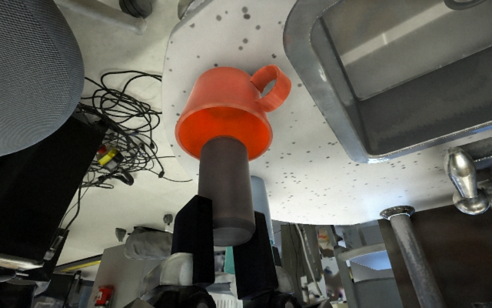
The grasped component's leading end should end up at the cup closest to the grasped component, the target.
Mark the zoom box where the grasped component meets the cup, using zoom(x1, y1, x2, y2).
zoom(140, 80, 360, 300)
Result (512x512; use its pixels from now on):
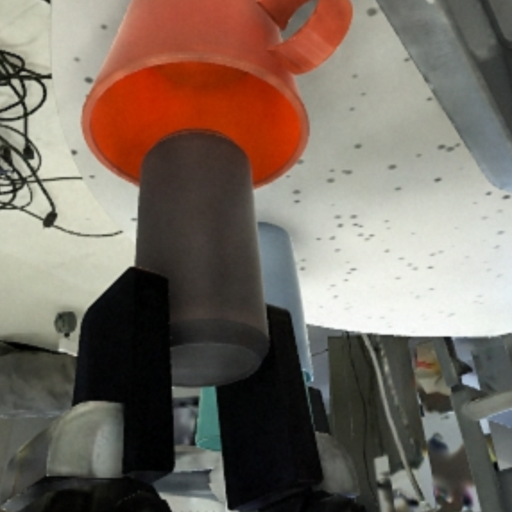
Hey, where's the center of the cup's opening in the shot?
[196, 138]
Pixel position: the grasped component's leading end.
[195, 160]
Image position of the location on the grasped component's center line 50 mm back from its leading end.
[200, 348]
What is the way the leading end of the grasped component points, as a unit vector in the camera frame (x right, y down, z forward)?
[-0.08, -0.77, 0.64]
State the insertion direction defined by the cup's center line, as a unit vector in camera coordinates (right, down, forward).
[-0.01, -0.82, 0.57]
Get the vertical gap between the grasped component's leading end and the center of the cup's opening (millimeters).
5 mm
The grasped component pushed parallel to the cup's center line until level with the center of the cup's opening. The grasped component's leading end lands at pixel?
[196, 144]
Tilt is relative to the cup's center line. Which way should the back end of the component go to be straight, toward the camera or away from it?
Away from the camera, by 4.9°.
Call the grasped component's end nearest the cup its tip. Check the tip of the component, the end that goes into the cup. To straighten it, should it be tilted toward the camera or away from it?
Toward the camera
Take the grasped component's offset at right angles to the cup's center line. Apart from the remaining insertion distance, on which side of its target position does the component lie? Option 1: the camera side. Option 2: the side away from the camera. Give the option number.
2
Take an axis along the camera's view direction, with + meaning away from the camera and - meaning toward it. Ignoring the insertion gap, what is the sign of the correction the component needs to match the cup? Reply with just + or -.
-
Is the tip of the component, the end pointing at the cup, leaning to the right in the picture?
No
